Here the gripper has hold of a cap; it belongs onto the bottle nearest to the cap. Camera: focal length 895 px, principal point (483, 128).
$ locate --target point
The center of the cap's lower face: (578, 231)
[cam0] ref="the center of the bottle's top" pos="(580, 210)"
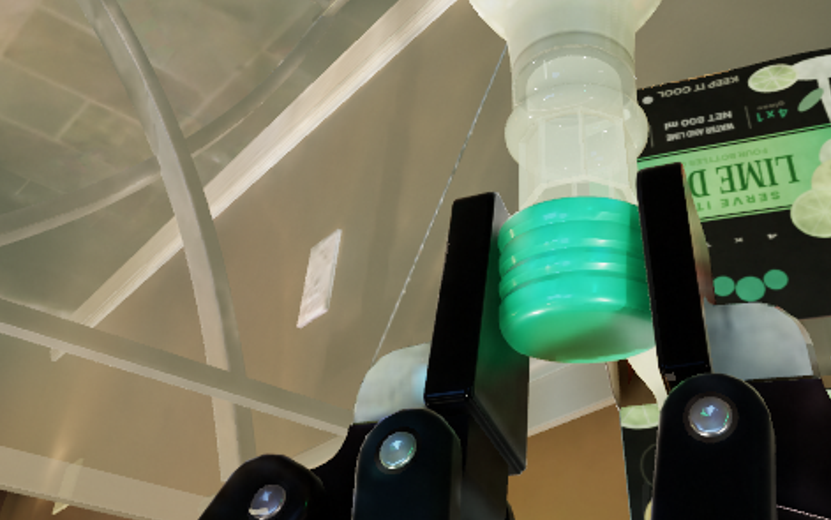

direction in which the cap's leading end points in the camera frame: [0.00, -0.84, 0.54]
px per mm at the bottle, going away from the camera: 3.4
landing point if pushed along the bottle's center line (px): (576, 195)
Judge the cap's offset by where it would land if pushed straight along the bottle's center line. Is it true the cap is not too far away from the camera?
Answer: Yes
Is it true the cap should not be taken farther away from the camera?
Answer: No
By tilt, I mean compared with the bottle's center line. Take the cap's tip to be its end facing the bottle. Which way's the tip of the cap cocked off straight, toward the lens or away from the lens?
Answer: Toward
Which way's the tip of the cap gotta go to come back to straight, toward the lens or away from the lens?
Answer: Away
